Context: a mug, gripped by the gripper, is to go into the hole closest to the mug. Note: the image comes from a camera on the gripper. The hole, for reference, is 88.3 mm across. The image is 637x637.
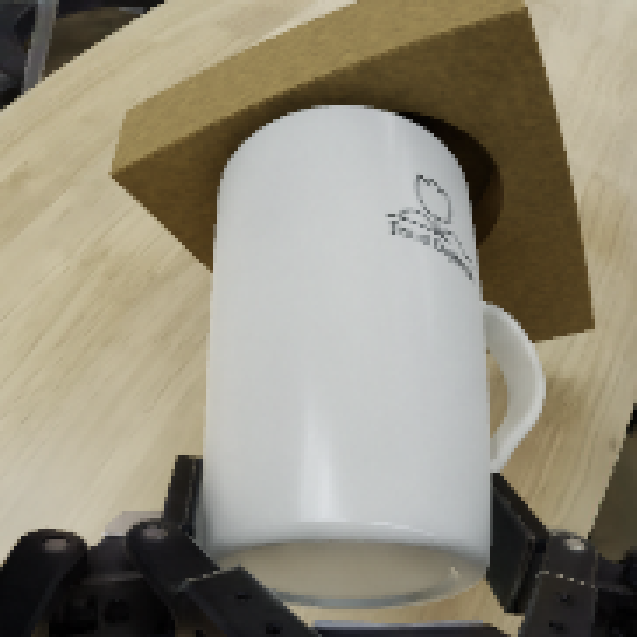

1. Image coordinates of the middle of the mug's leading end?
(343, 206)
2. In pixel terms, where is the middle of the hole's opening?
(383, 207)
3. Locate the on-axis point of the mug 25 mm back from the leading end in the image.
(345, 257)
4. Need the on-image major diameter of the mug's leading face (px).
248
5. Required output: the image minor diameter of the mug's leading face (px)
183
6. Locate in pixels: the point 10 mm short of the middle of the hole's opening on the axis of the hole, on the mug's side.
(385, 227)
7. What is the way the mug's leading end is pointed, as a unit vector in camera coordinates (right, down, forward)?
[0.08, -0.89, 0.45]
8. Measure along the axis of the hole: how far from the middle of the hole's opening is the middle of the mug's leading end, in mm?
7 mm
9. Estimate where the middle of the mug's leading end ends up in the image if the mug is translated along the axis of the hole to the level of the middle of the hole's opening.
(342, 191)
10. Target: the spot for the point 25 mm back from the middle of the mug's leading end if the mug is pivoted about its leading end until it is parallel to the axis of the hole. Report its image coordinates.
(348, 261)
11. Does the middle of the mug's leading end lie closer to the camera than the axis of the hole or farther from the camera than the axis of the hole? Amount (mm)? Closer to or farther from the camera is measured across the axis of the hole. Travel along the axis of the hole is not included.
10 mm closer
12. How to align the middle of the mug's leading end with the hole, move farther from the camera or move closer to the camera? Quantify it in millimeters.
10 mm farther
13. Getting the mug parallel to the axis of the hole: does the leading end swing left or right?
left
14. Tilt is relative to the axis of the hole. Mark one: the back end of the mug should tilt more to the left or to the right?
right
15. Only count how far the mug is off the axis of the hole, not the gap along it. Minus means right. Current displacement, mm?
14 mm
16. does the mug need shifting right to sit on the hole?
yes
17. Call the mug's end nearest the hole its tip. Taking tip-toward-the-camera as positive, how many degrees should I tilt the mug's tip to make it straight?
3.8 degrees
